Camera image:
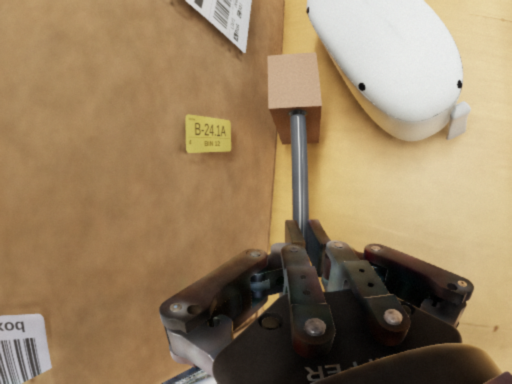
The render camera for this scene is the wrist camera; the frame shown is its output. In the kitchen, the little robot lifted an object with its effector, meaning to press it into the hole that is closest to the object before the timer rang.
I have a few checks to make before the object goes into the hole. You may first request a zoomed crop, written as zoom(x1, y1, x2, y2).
zoom(230, 70, 330, 170)
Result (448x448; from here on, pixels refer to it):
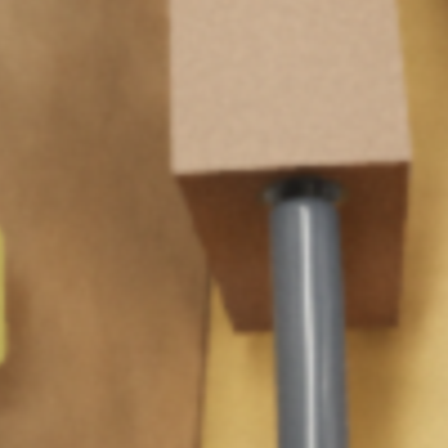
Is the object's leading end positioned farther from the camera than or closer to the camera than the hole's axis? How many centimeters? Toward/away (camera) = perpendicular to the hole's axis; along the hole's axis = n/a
0.0 cm
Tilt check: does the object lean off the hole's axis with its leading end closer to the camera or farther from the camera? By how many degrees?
1.9° closer
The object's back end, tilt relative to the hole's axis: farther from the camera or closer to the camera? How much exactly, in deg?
1.9° farther
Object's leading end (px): (303, 206)
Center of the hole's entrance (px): (303, 195)
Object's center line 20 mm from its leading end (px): (309, 330)
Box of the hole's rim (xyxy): [265, 179, 341, 210]
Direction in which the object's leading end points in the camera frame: [-0.01, -1.00, 0.09]
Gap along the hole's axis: 0.2 cm
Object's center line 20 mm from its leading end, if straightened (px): (309, 328)
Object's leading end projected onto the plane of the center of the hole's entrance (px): (303, 195)
